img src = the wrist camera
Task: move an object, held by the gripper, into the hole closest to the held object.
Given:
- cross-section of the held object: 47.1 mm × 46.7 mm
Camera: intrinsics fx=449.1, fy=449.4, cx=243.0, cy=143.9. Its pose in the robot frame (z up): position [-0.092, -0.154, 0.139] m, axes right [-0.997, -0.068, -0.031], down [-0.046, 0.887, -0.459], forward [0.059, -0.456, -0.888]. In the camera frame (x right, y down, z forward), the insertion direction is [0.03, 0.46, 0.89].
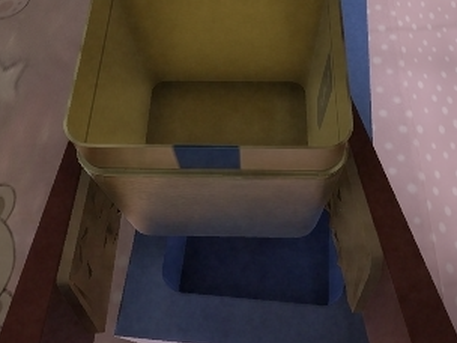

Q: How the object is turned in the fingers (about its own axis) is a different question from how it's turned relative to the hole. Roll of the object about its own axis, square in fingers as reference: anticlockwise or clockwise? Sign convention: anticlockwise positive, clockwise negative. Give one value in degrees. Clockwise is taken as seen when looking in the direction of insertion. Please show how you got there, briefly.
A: Across its lower end, its midline runs from (139, 150) to (313, 152)
Square in the fingers, that would run from (139, 158) to (312, 145)
So it's rolled about 5° clockwise
Answer: -5
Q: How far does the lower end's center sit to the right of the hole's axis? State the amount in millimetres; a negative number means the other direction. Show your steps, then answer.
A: Lower end at (226, 151), hole at (257, 210)
Gap along the axis ≈ 13.9 mm
Pushed straight in, it lands at (229, 172)
Its miss has a component of 24.1 px to the left
Scale that way ≈ 3.42 px/mm
Offset = 24.1 / 3.42 = 7.0 mm
Answer: -7.0
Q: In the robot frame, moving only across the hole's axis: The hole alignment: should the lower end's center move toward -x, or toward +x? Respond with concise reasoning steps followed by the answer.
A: Move to the right ≈ 7.0 mm, along [-0.99, -0.15, 0.00]
Move further from the camera ≈ -12.7 mm, along [0.15, -0.99, 0.00]
x: 7.0 × -0.99 + -12.7 × 0.15 = -8.8 mm
Answer: -x
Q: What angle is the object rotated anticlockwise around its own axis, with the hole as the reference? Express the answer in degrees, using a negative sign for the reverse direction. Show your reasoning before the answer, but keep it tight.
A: Across its lower end, its midline runs from (139, 150) to (313, 152)
Matched to the hole, that would run from (140, 144) to (313, 158)
So it's rolled about 4° anticlockwise
Answer: 4
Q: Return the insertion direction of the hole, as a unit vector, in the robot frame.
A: [0.00, 0.00, -1.00]
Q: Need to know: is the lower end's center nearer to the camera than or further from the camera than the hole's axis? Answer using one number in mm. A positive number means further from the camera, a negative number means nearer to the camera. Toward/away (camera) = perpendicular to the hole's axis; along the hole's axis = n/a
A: 12.7
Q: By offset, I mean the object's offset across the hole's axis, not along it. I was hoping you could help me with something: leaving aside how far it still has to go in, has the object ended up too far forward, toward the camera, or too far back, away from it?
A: back
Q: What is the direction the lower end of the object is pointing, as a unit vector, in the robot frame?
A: [0.02, -0.02, -1.00]
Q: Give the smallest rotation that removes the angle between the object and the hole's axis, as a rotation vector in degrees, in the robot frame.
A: [1, 1, 0]
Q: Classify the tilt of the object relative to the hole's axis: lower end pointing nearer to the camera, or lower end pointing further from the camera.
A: further
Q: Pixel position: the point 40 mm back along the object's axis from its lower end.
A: (216, 63)
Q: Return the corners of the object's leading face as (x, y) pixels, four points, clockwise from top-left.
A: (149, 78), (309, 80), (318, 238), (128, 235)
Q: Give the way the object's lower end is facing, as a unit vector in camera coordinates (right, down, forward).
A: [0.01, 0.44, 0.90]
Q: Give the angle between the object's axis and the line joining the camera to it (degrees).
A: 25 degrees
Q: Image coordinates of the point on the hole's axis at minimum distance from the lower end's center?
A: (256, 193)
